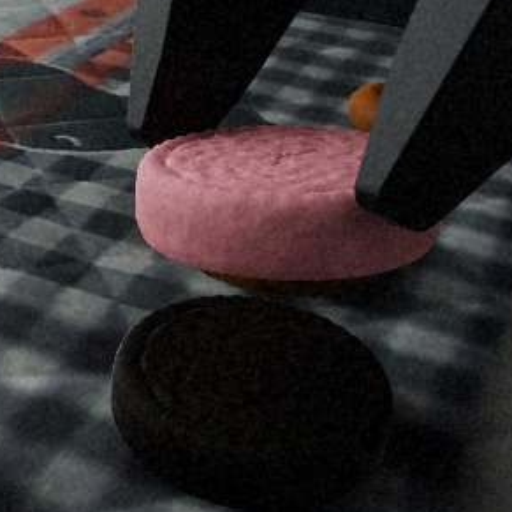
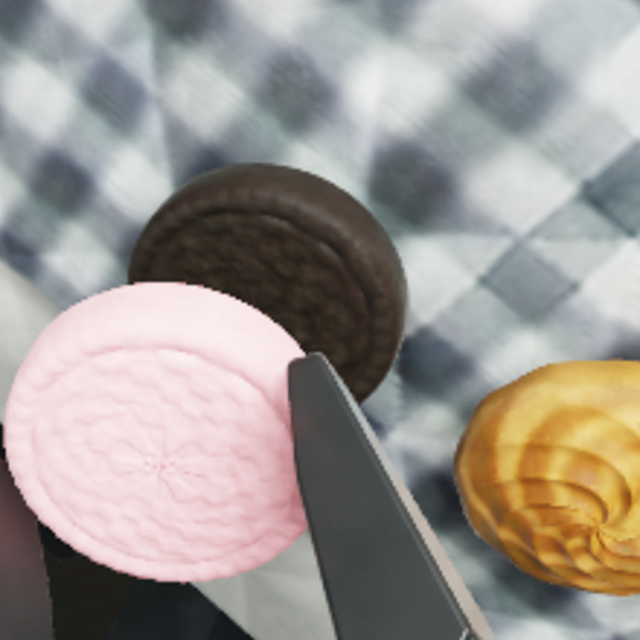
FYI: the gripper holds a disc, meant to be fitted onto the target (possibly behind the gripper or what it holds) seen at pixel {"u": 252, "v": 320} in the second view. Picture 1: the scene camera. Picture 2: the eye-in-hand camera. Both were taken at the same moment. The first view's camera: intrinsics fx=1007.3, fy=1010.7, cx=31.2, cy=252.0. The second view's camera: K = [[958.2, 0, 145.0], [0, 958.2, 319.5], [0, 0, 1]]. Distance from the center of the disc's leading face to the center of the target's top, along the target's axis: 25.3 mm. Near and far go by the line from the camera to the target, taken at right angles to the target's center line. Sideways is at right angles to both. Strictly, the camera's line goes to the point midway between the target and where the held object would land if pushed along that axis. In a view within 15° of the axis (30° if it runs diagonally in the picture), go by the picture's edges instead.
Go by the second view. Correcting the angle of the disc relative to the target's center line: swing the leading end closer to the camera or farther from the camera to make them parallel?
Closer

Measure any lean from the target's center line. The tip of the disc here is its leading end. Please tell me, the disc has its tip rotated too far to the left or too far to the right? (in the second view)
Too far to the left.

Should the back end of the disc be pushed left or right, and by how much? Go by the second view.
Left, 9°
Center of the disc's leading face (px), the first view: (283, 228)
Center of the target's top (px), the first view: (252, 364)
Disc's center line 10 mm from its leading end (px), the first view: (285, 156)
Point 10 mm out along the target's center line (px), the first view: (262, 309)
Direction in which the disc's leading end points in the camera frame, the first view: [0.05, 0.94, 0.34]
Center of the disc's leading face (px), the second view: (173, 416)
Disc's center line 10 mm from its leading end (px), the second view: (159, 465)
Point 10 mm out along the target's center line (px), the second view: (232, 357)
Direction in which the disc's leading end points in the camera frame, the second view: [0.18, -0.49, 0.85]
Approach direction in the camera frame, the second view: [0.37, -0.51, 0.78]
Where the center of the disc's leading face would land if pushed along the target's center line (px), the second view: (232, 315)
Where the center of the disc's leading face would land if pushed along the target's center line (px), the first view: (257, 376)
